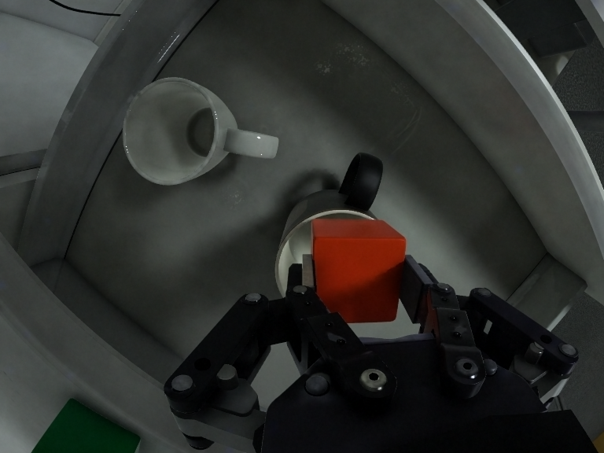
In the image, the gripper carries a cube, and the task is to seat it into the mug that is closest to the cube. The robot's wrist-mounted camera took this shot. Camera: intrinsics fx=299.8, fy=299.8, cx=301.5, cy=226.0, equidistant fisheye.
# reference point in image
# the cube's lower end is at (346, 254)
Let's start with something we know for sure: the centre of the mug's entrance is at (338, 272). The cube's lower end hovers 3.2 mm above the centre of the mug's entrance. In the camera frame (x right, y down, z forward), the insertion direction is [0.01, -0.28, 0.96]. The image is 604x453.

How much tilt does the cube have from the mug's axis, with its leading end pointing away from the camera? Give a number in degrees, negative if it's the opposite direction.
3.7
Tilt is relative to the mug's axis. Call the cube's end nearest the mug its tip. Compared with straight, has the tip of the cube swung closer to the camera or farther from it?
farther
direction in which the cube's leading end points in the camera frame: [0.00, -0.22, 0.98]
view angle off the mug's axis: 26.0 degrees
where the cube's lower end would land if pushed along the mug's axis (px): (345, 253)
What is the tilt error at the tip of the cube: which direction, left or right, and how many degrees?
Left, 1.6°
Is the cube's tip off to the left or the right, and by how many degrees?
The left, 1.6°
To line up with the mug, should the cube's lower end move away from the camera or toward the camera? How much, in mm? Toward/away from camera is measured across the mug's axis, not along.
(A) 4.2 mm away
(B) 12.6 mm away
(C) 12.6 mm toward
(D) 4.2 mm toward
B
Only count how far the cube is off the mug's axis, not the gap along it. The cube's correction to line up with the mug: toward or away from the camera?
Away
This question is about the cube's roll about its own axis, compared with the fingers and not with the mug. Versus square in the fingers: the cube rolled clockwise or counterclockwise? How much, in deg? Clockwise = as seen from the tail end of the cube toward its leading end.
clockwise, 0.4 degrees
